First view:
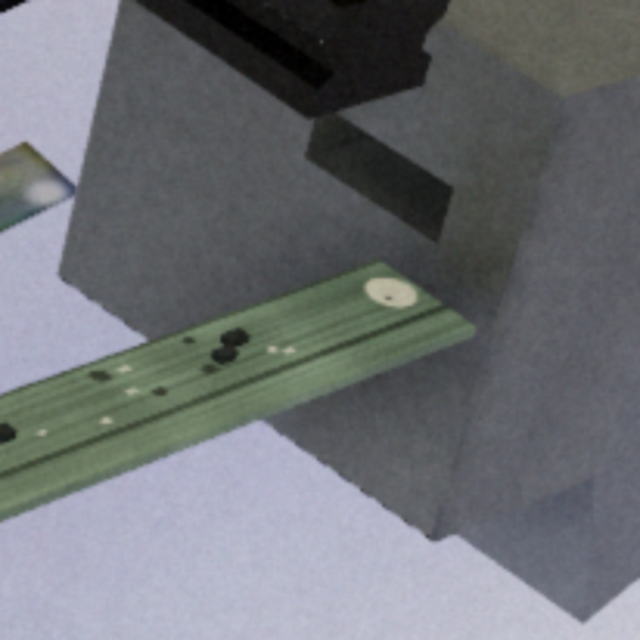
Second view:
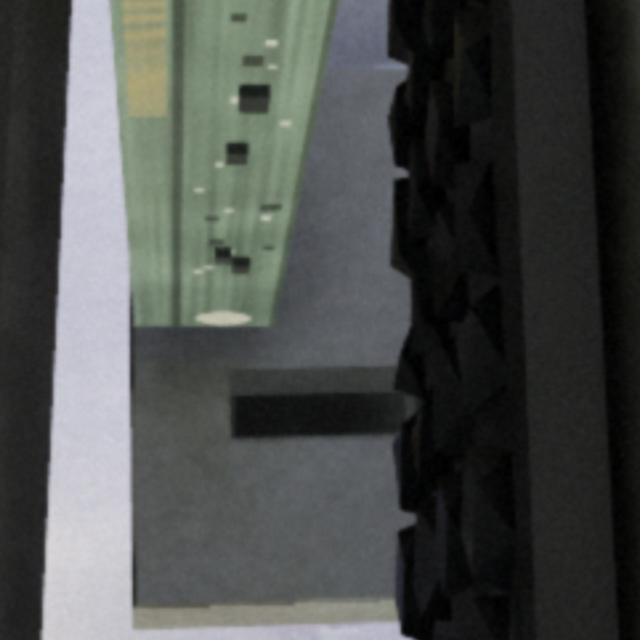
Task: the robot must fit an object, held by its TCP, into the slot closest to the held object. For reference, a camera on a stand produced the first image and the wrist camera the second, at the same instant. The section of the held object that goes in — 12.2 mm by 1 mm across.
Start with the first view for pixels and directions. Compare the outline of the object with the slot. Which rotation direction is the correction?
Counterclockwise
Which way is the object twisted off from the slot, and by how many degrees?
Clockwise, 2°
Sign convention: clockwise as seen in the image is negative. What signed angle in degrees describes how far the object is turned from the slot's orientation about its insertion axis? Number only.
-2
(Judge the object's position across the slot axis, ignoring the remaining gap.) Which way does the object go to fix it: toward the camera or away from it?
Away from the camera, 3 mm.
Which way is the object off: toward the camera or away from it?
Toward the camera, 3 mm.
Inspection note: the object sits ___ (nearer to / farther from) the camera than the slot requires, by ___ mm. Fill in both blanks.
Nearer to, 3 mm
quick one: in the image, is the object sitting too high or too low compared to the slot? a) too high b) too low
b
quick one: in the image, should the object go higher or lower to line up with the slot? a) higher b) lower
a
